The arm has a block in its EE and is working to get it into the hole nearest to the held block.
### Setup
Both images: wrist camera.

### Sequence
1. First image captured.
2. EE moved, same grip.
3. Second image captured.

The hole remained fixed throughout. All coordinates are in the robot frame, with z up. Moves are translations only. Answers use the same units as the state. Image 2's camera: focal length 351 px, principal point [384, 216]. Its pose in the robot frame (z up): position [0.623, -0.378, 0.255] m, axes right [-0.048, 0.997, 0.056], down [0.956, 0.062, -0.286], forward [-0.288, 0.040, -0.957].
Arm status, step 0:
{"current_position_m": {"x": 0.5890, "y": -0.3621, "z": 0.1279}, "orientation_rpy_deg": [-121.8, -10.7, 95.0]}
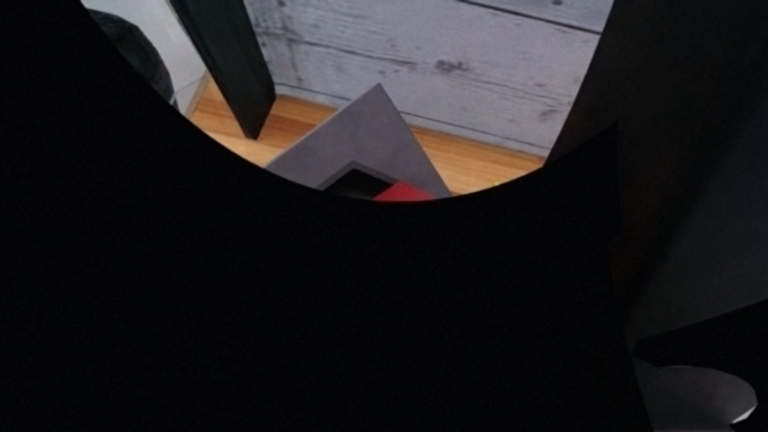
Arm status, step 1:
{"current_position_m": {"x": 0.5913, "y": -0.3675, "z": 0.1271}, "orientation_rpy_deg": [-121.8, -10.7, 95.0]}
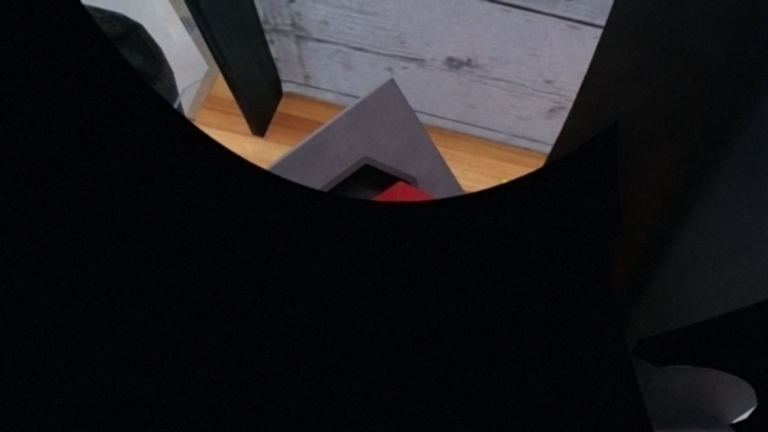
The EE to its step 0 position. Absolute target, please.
{"x": 0.5890, "y": -0.3621, "z": 0.1279}

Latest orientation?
[-121.8, -10.7, 95.0]
